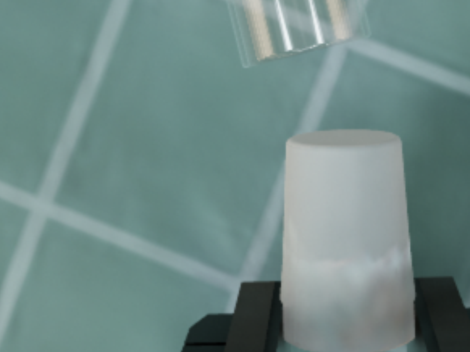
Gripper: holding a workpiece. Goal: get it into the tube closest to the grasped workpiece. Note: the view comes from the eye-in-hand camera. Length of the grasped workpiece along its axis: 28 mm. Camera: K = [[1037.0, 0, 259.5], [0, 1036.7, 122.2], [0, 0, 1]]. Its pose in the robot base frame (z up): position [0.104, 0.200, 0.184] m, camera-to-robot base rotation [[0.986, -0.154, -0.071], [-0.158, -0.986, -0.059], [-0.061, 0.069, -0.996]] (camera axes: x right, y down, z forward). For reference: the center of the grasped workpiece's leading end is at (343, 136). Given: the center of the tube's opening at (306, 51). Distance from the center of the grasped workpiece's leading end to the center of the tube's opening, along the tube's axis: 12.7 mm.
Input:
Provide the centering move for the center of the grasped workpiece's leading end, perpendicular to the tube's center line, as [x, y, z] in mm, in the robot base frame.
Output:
[-2.3, -0.2, -12.5]

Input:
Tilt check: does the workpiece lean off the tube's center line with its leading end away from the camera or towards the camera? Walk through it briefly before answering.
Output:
If it were straight, the workpiece would be seen about 95° from end-on
It's seen about 99° from end-on
Its tail end leans 99 - 95 = 4° away from the camera, so its leading end points towards the camera
Answer: Towards

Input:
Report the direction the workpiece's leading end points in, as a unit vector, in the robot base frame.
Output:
[0.13, 0.99, 0.07]

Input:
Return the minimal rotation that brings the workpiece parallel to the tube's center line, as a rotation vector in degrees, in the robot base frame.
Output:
[-4, 0, 12]

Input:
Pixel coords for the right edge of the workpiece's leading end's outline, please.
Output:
(401, 134)

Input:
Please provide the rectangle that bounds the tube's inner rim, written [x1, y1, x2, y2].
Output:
[248, 36, 366, 66]

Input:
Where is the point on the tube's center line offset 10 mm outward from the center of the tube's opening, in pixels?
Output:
(322, 116)

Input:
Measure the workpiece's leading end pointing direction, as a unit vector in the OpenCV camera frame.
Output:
[-0.04, -0.99, -0.13]

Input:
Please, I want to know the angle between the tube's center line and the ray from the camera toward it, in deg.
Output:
90

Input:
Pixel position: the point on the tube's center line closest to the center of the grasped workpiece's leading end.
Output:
(327, 133)

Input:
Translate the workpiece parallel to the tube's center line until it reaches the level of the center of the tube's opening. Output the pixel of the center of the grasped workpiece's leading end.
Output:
(321, 47)
